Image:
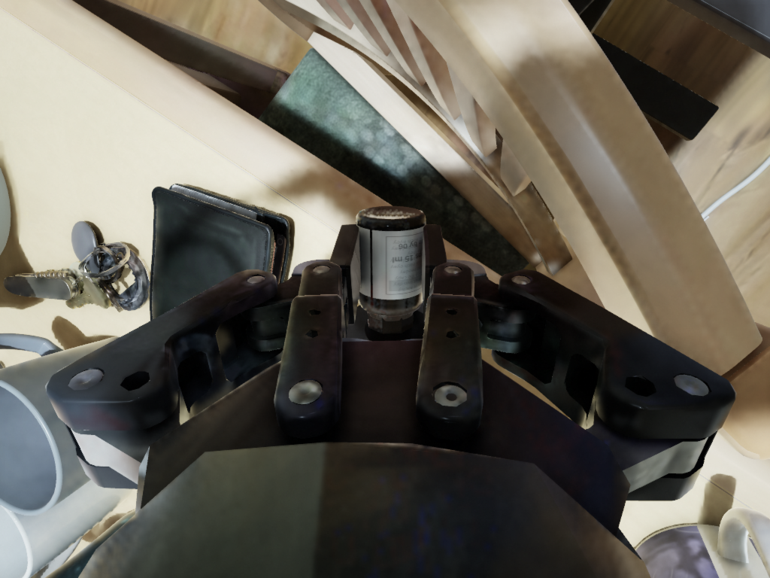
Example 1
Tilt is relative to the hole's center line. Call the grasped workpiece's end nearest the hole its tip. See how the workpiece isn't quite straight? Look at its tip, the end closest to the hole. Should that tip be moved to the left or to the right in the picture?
Right
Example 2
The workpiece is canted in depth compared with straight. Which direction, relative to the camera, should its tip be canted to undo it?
Away from the camera
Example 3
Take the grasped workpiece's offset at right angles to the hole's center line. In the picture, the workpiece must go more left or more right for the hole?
More right
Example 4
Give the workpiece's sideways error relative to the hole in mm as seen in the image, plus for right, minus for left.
-3.1 mm
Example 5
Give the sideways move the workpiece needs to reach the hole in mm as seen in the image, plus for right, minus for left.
+3.1 mm
